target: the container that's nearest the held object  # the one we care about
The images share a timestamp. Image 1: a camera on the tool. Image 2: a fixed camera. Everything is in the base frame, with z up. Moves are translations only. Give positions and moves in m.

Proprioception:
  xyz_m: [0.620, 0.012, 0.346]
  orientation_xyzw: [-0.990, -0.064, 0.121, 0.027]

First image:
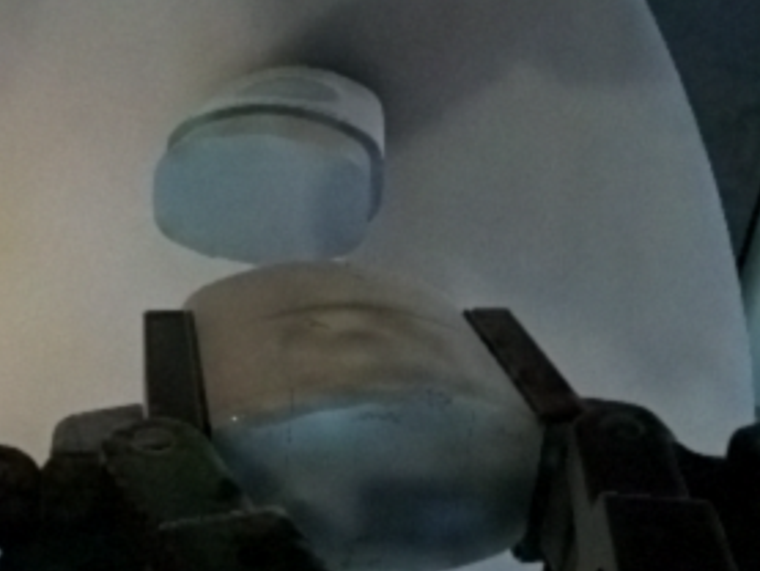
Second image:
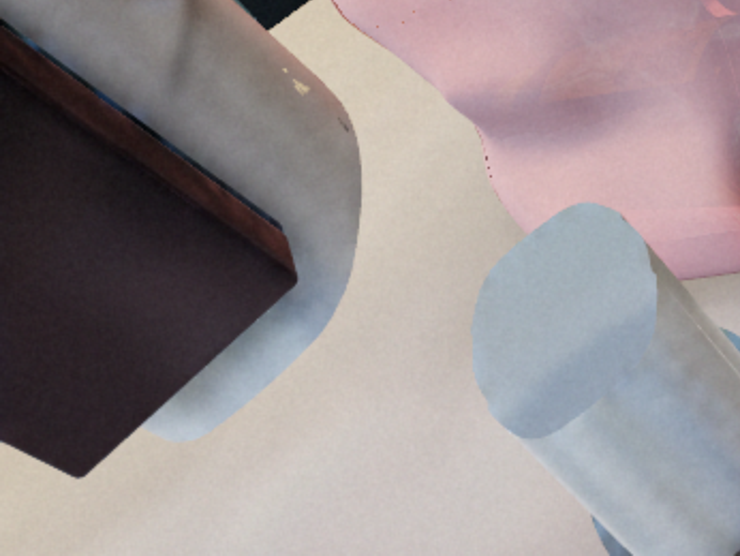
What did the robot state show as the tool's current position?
[0.620, 0.012, 0.346]
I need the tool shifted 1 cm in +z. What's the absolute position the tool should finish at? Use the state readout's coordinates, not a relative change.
[0.620, 0.012, 0.356]
